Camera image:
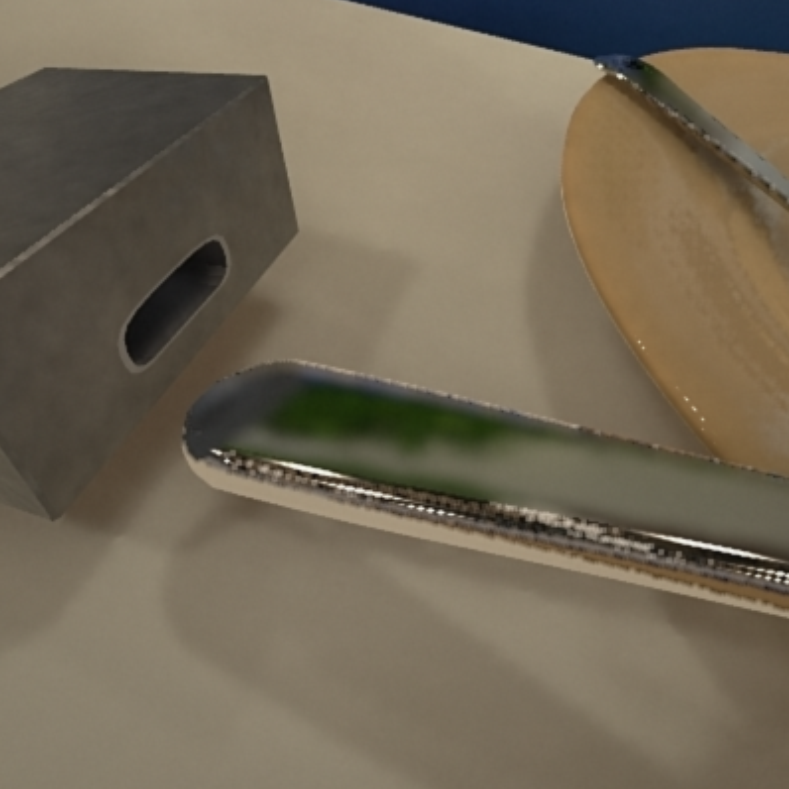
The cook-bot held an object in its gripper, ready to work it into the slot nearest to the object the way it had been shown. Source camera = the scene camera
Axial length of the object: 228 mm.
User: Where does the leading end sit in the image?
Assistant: [205, 404]

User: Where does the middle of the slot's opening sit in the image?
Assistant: [180, 297]

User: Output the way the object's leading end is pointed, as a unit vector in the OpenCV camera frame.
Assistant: [-0.93, -0.15, 0.33]

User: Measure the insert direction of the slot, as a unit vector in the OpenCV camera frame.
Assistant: [-0.94, -0.14, 0.32]

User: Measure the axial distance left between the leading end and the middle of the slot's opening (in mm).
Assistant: 8 mm

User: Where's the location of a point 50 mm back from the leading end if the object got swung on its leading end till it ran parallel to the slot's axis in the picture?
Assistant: [675, 513]

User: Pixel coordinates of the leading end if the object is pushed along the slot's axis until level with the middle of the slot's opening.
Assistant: [148, 390]

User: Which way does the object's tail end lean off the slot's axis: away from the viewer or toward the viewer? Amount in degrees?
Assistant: toward, 0.8°

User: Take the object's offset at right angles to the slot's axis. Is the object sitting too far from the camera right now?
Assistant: No

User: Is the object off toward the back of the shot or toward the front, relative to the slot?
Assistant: Toward the front

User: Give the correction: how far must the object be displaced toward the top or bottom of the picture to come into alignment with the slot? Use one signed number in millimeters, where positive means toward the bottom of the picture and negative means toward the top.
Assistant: -12 mm
